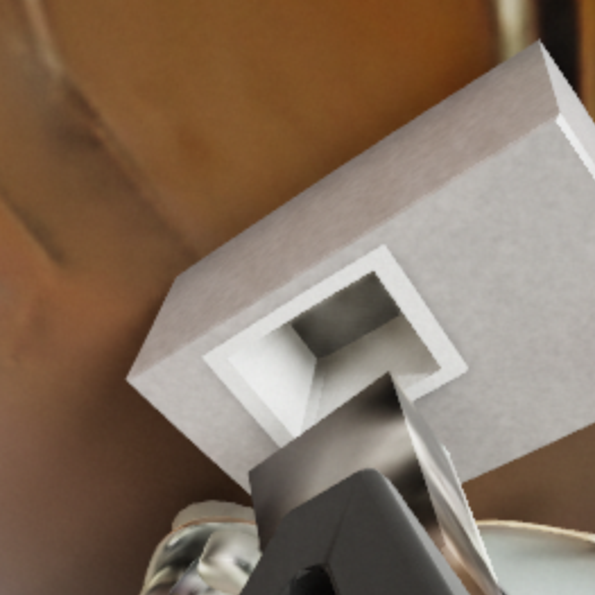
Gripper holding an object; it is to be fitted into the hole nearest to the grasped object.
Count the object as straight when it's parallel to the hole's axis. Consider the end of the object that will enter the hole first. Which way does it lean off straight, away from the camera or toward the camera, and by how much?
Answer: Away from the camera, 11.9°

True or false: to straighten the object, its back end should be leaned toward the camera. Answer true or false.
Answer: false

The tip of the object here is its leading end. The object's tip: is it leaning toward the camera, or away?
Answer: away

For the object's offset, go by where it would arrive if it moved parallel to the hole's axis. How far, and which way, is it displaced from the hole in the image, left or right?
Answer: 5 mm right

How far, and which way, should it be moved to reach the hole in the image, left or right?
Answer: 5 mm left

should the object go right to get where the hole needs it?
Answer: no

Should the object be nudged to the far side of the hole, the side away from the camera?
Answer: No

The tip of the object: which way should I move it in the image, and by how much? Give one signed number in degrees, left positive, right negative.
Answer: -10.3°
